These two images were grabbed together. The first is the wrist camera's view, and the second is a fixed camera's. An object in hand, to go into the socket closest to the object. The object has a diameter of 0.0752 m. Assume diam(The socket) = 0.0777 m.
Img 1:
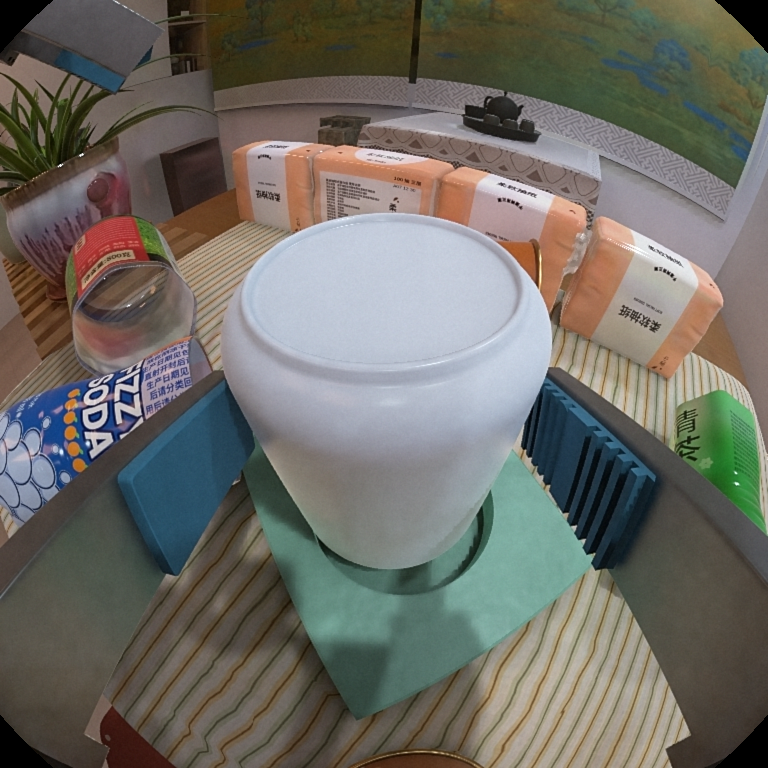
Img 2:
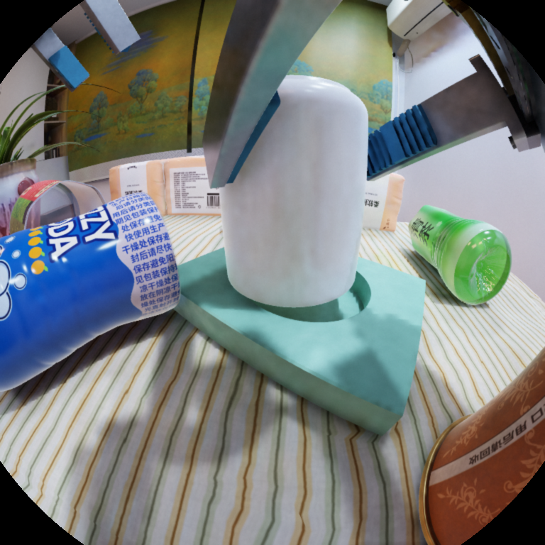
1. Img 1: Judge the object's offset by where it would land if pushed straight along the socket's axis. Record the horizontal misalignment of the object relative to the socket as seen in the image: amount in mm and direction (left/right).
7.5 mm left

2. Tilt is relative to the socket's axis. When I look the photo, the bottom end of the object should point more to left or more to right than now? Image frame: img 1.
left

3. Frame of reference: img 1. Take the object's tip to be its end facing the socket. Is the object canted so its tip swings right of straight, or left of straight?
Right

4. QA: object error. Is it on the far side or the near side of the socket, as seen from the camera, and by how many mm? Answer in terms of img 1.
Far side, 6.8 mm
